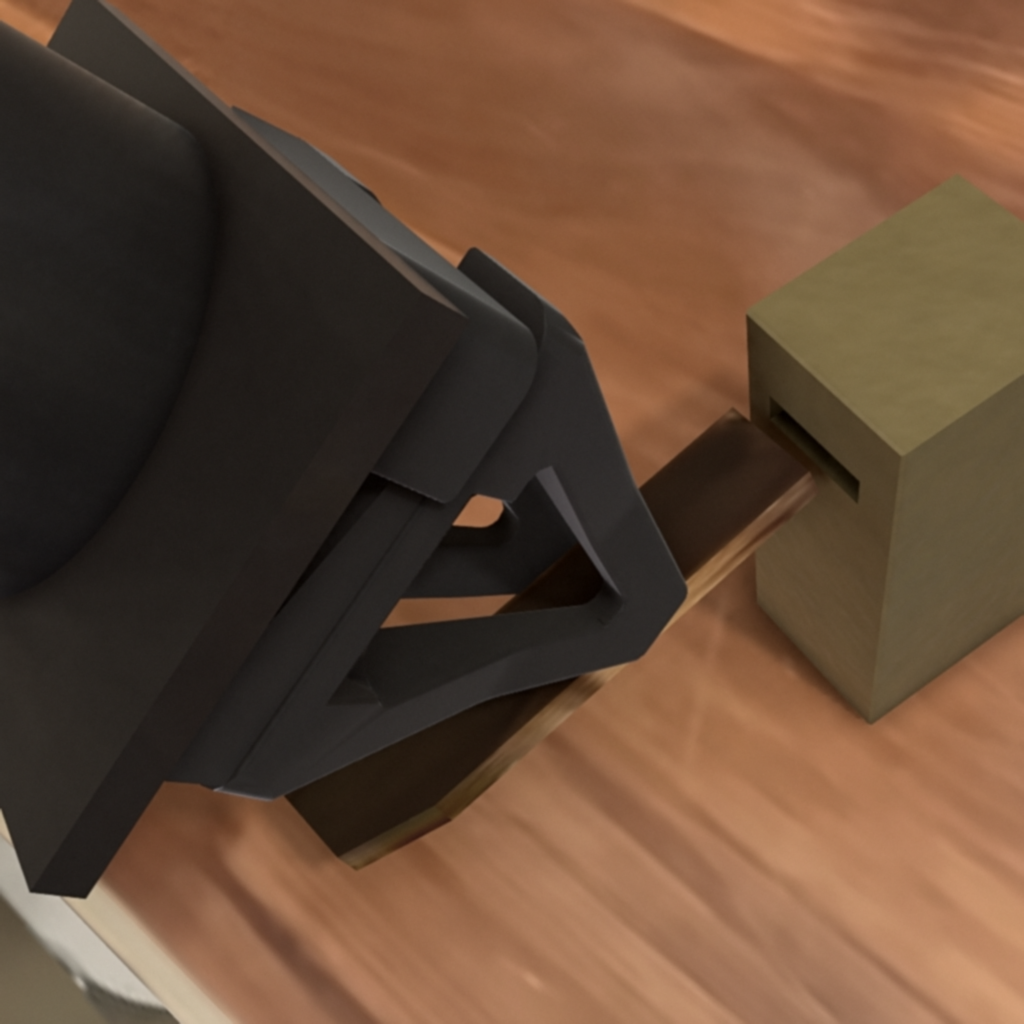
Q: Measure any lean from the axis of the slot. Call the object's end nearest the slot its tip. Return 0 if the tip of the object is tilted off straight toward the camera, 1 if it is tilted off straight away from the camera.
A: 0
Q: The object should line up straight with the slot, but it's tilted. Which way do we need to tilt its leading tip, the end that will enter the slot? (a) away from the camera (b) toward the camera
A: a
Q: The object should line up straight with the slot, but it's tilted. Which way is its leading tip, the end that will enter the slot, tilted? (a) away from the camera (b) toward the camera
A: b
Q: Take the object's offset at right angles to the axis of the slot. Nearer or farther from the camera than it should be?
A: farther
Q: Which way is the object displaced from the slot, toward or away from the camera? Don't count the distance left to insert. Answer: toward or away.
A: away
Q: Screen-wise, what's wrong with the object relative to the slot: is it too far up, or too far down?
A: It's too far up on the screen.
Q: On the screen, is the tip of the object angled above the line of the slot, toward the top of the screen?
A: Yes
